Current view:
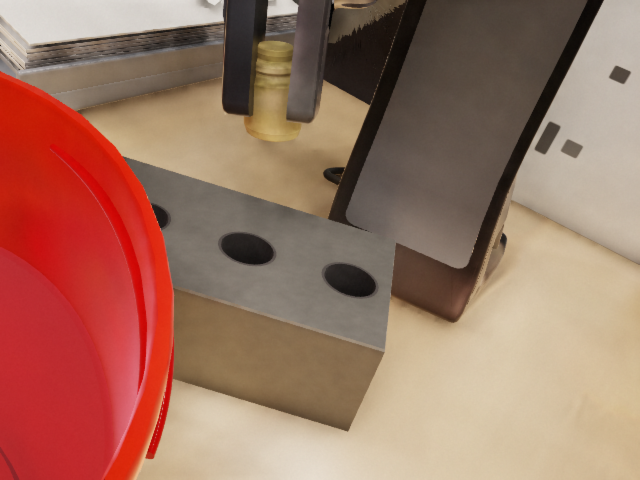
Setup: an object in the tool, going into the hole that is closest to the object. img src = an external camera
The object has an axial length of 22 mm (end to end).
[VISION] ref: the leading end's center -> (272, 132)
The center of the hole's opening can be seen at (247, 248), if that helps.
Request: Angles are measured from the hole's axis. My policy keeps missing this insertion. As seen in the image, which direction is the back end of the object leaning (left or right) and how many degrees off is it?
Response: Left, 10 degrees

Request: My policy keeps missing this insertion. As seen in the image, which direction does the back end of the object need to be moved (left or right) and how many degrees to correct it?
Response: Right, 10 degrees

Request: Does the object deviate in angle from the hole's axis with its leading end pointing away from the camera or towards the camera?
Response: towards

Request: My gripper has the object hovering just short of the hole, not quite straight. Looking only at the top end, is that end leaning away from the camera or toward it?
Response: Away from the camera.

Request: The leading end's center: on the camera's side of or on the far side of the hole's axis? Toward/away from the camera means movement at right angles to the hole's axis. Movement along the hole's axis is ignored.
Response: far side

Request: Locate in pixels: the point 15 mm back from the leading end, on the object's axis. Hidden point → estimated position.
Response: (274, 74)

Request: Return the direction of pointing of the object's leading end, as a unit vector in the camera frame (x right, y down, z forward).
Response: [-0.08, 0.83, 0.54]
